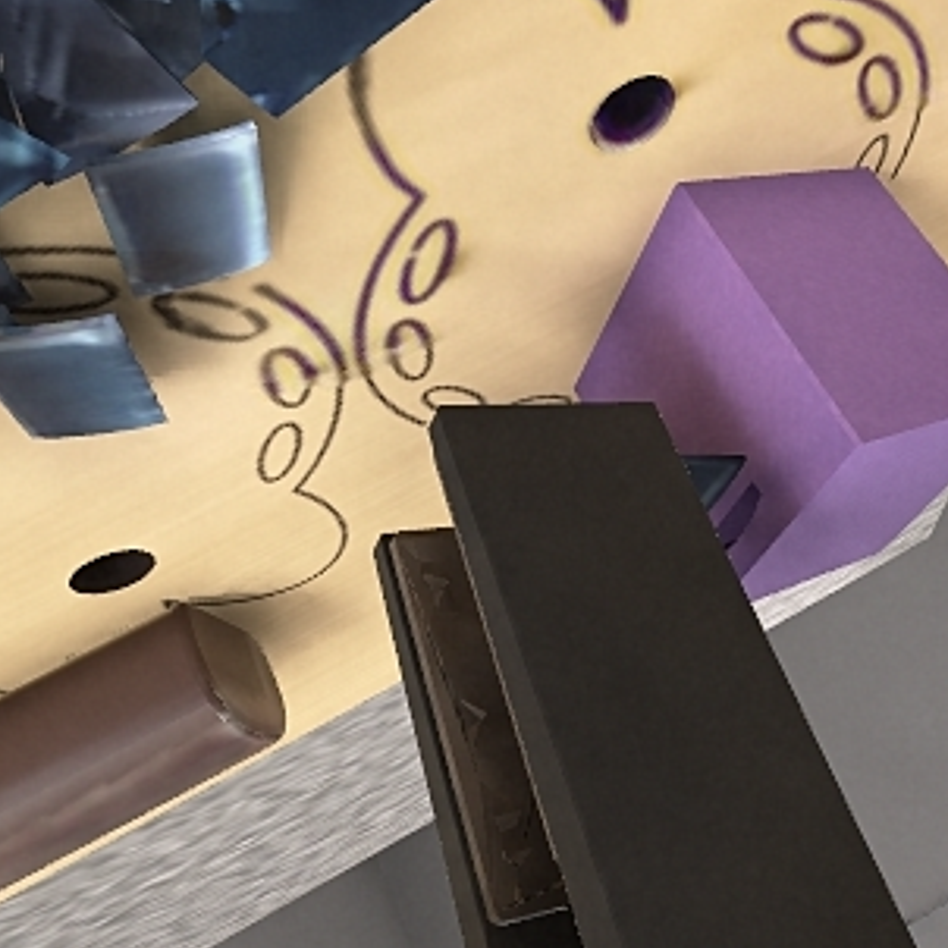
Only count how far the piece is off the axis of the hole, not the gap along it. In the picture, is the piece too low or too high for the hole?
It's too high in the picture.
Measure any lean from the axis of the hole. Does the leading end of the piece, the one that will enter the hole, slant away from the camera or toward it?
toward
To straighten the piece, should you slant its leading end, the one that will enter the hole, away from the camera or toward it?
away
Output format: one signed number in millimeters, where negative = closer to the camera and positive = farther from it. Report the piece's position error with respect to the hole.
-1.8
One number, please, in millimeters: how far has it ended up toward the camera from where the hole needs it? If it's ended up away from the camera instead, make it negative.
+1.8 mm
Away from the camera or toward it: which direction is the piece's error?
Toward the camera.
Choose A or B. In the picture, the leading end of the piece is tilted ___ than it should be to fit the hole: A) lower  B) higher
A
